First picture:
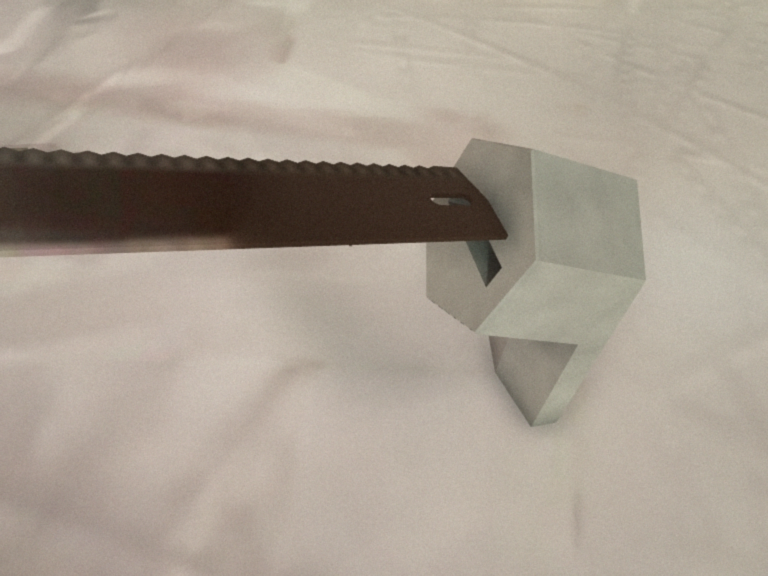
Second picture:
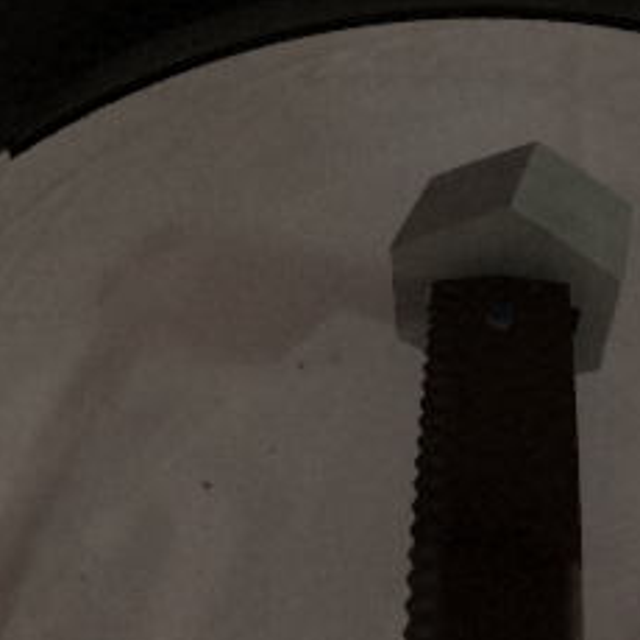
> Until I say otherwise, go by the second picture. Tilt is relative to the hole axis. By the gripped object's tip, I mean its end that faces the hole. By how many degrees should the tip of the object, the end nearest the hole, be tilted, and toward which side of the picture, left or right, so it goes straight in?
10.5° to the right

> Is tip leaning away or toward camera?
toward

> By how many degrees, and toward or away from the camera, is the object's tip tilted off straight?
3.4 degrees, toward the camera.

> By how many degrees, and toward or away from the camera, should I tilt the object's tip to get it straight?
3.4 degrees, away from the camera.

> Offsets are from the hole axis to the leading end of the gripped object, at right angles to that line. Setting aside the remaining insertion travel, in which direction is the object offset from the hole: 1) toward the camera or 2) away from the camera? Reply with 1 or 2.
1

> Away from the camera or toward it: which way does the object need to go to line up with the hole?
away

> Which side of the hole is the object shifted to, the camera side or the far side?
The camera side, 9.2 mm.

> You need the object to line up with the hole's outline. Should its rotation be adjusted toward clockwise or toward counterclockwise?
It should be adjusted toward clockwise.

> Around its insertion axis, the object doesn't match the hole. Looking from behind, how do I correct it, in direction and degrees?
Clockwise by 2.5°
